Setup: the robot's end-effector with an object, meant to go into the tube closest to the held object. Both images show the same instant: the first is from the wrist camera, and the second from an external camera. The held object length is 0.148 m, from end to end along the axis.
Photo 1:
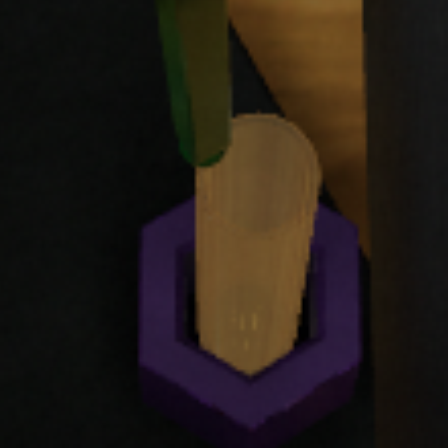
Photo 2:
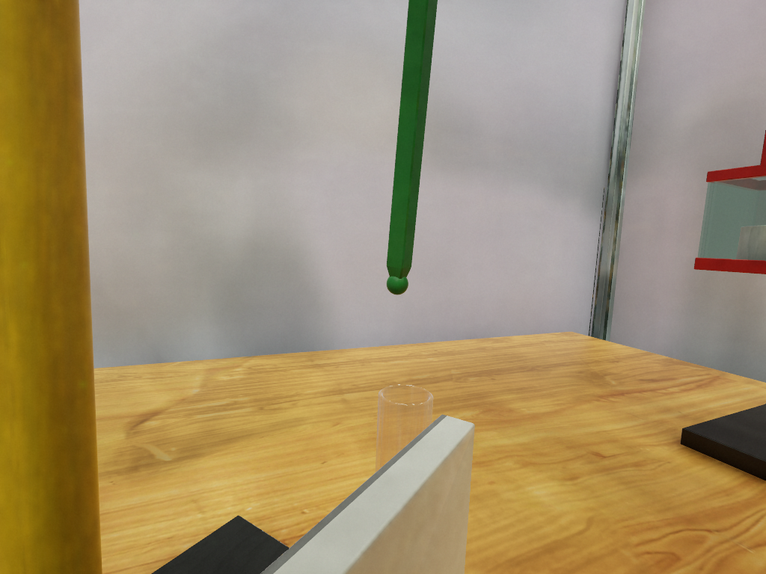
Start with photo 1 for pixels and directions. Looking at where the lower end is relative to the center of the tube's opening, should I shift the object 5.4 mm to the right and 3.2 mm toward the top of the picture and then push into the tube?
Not yet. Swing the object's tail end 6° toward the top of the picture, pivoting on its lower end. Then make that move, and guide it straight in.
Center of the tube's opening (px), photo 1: [258, 175]
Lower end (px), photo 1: [204, 145]
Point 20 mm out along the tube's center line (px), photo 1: [262, 121]
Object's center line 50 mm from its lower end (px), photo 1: [195, 47]
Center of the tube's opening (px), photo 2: [405, 393]
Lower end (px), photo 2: [396, 294]
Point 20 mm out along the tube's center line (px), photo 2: [410, 308]
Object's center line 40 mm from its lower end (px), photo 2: [415, 87]
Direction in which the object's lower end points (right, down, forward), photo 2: [-0.08, 0.97, 0.21]
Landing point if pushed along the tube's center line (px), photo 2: [391, 402]
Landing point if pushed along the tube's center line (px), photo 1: [203, 208]
